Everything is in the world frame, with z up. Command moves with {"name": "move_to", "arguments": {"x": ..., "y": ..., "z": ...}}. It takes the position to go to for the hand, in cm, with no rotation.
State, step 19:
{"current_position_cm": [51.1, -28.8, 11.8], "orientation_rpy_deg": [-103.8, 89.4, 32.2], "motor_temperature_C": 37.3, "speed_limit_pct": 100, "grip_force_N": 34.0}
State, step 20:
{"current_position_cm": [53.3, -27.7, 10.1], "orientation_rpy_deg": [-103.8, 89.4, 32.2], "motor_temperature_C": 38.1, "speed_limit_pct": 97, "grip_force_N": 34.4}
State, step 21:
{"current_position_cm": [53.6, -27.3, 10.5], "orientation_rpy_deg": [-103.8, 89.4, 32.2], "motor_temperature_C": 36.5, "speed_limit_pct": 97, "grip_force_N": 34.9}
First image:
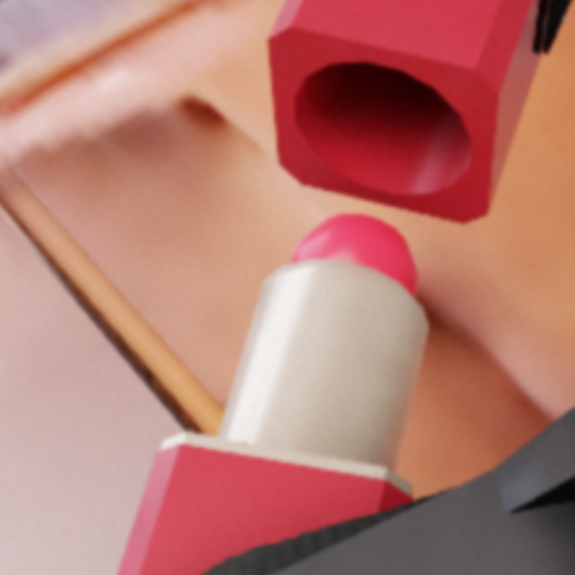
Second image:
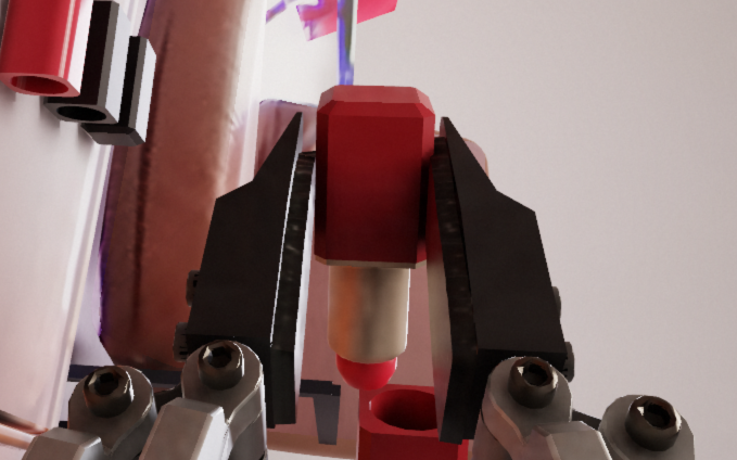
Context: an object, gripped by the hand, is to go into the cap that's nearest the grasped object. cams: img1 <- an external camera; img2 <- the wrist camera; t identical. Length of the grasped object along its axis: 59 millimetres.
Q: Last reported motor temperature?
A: 36.5 C
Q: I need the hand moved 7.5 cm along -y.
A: {"name": "move_to", "arguments": {"x": 53.6, "y": -34.8, "z": 10.5}}
